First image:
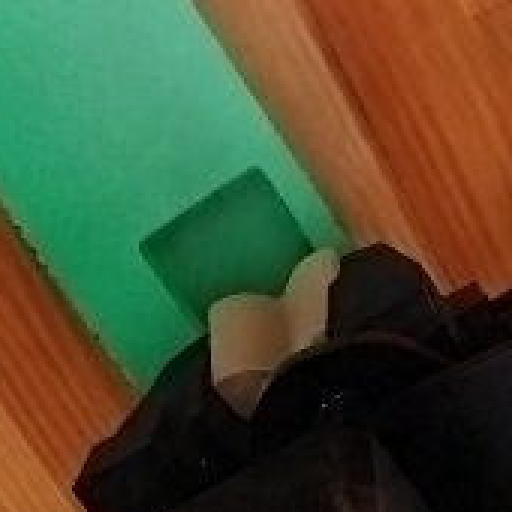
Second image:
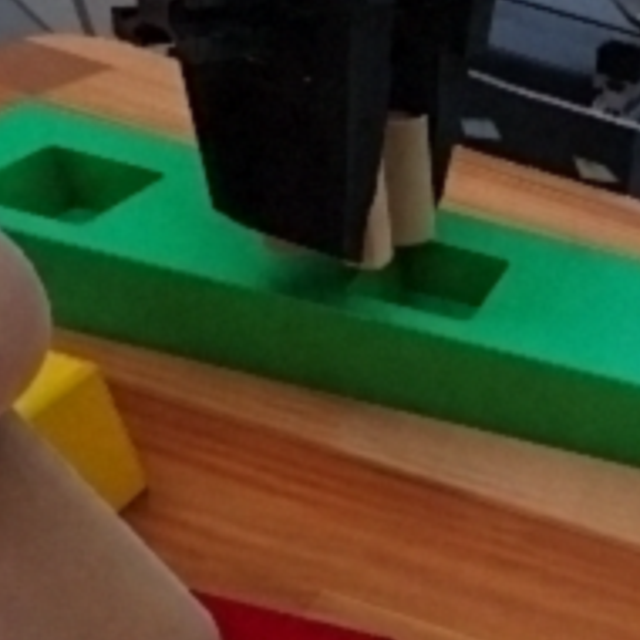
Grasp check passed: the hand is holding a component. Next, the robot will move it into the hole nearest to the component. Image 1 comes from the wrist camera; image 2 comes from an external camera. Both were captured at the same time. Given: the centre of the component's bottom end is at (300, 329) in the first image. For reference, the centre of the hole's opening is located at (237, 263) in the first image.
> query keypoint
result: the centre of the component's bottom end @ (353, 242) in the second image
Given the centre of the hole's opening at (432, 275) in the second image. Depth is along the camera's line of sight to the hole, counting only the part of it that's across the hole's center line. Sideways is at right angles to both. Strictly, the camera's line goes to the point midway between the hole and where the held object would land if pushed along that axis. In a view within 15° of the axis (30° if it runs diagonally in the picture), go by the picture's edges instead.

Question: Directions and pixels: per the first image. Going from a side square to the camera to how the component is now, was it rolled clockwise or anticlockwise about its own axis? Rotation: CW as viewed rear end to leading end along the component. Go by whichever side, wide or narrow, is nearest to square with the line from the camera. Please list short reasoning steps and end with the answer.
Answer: Across its leading end, its midline runs from (239, 359) to (363, 297)
Square to the camera, that would run from (231, 342) to (369, 315)
So it's rolled about 18° anticlockwise
So: Anticlockwise
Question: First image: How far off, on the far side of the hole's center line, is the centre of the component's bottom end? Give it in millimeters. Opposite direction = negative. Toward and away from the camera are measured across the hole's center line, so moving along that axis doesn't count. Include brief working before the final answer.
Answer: The first image: leading end at (300, 329), hole at (237, 263)
The second image: leading end at (353, 242), hole at (432, 275)
Let g be the gap along the axis, d the offset away from the first image's camera, and s the offset to the right in the first image
s ≈ 3.9 mm
In the first image it looks 15.5 mm out along the axis: 0.29 g + 0.96 d - 0.03 s = 15.5
In the second image it looks 6.3 mm out along the axis: 0.84 g + 0.27 d - 0.47 s = 6.3
Solving: g = 4.9 mm, d = 14.8 mm
So: 14.8
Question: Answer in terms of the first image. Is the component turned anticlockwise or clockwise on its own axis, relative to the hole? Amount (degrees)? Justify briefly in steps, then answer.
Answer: Across its leading end, its midline runs from (239, 359) to (363, 297)
Matched to the hole, that would run from (241, 363) to (360, 294)
So it's rolled about 4° clockwise
So: 4° clockwise
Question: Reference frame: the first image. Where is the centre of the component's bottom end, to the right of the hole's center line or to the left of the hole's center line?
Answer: Right
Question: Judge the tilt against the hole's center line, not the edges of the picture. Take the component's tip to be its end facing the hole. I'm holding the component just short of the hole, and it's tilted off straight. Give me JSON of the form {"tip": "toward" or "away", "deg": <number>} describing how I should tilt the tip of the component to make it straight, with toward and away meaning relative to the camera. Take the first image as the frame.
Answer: {"tip": "away", "deg": 7}
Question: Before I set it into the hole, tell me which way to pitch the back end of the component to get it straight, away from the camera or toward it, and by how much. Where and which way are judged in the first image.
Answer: Toward the camera by 7°
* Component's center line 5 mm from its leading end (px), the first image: (303, 343)
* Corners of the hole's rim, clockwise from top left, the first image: (133, 244), (257, 161), (337, 278), (217, 360)
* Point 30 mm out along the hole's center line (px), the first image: (264, 315)
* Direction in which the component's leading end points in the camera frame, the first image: [-0.14, -0.22, 0.97]
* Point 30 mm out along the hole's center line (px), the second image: (423, 139)
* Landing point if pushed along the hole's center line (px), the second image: (356, 263)
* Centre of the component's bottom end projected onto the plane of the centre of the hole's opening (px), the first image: (295, 320)
